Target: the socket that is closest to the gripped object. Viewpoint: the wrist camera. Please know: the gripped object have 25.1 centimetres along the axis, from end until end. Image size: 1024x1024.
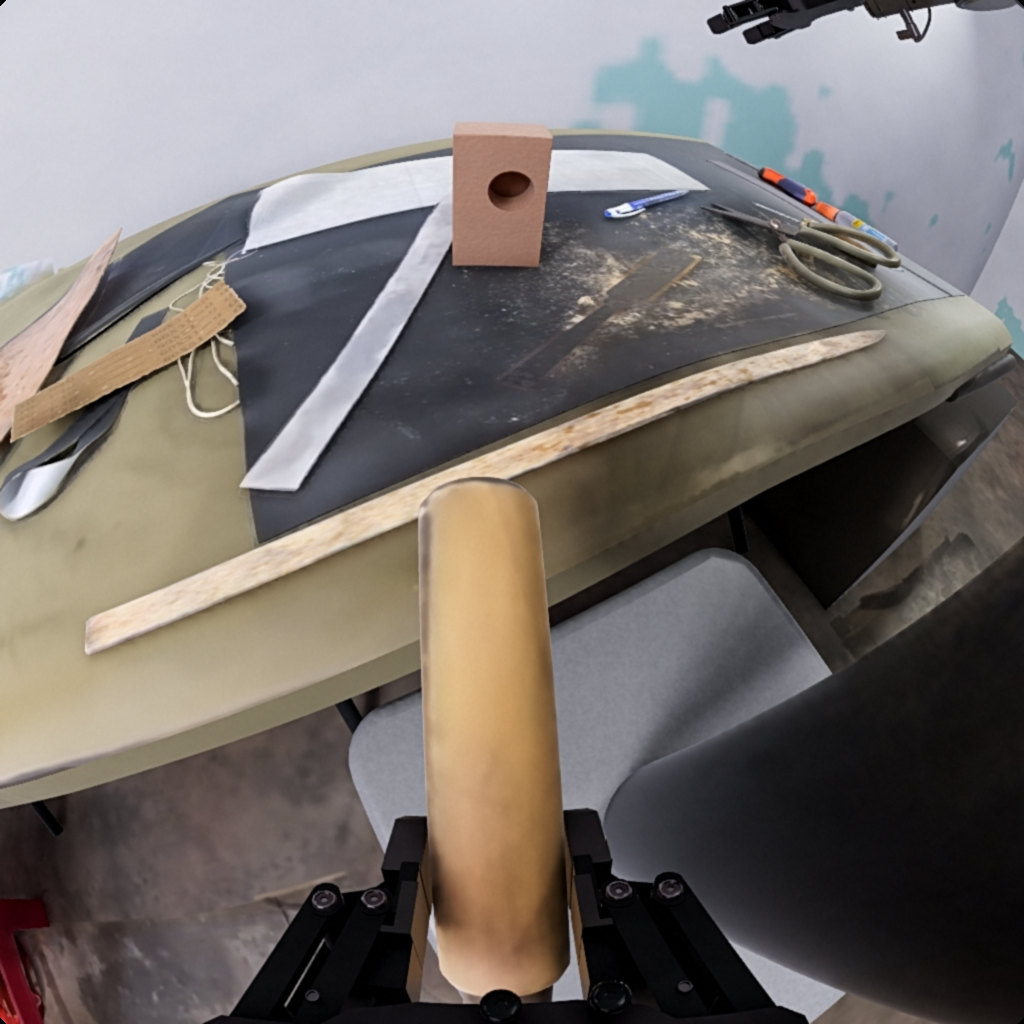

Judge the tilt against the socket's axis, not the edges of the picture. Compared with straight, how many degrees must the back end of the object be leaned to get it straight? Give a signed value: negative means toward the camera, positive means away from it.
-9°
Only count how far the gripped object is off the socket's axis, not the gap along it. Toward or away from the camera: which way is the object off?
Toward the camera
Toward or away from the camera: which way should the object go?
Away from the camera
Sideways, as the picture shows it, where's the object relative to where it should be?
Too far left
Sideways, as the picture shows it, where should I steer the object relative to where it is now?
Further right
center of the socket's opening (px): (511, 191)
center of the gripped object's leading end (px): (478, 498)
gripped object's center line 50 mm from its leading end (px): (485, 685)
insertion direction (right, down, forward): [-0.06, -0.82, 0.56]
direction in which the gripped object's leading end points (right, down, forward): [-0.06, -0.90, 0.43]
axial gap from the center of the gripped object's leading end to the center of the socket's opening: 274.2 mm
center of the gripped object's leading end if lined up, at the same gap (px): (563, 515)
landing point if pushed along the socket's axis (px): (476, 179)
